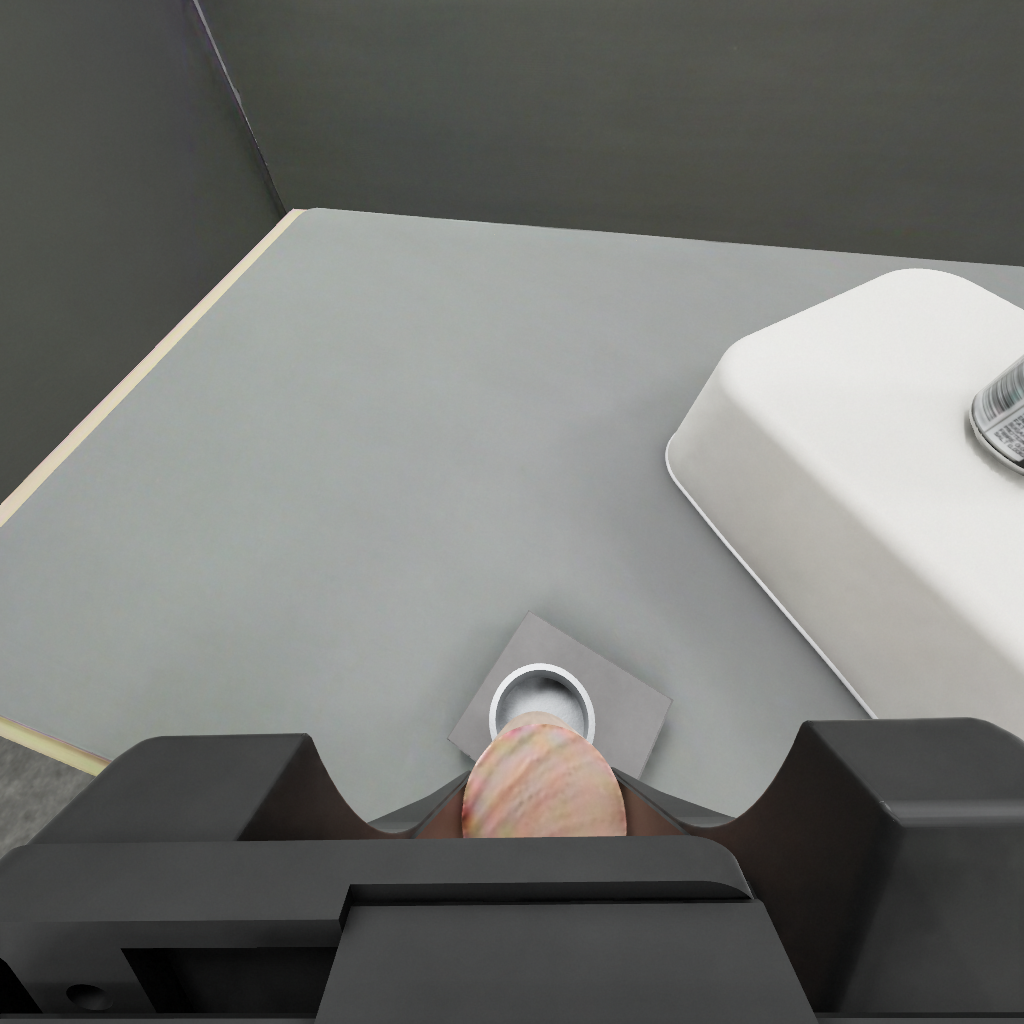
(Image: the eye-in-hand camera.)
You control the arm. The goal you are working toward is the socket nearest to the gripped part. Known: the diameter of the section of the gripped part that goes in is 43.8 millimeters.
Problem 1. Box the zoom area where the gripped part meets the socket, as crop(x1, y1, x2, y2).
crop(400, 630, 710, 940)
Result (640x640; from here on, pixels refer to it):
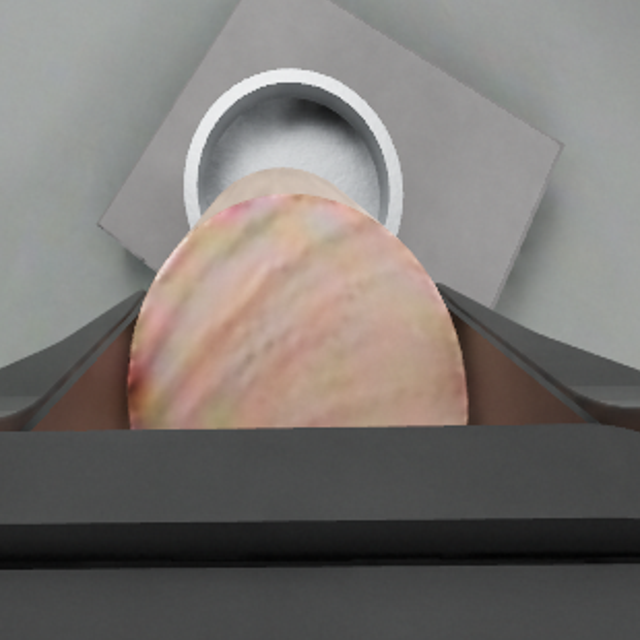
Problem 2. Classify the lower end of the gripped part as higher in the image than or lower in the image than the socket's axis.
lower
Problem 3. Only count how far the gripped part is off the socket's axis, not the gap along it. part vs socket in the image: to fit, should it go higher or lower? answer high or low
high
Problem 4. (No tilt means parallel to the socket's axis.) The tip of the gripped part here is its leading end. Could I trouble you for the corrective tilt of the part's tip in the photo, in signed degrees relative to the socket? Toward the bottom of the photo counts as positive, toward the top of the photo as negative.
+6°
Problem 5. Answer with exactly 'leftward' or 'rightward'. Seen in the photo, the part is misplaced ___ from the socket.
leftward
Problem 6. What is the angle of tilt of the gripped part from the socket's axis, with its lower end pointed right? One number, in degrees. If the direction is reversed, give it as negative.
-1
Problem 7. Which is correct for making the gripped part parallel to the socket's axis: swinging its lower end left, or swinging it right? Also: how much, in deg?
1 deg right
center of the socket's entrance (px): (292, 183)
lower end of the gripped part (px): (284, 273)
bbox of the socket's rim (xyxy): [197, 82, 389, 295]
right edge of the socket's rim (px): (389, 182)
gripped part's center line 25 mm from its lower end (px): (286, 292)
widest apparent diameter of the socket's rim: 215 px
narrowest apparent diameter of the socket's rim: 192 px
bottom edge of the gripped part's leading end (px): (287, 389)
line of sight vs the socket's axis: 3 deg
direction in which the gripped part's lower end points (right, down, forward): [0.04, 0.40, 0.92]
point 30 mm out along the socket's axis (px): (293, 173)
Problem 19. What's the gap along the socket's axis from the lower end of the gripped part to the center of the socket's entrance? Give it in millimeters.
Hard to tell from nearly end-on: roughly 0 to 13 mm. A side view would settle it.
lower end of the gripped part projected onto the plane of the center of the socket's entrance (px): (284, 273)
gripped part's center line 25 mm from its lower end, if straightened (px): (284, 276)
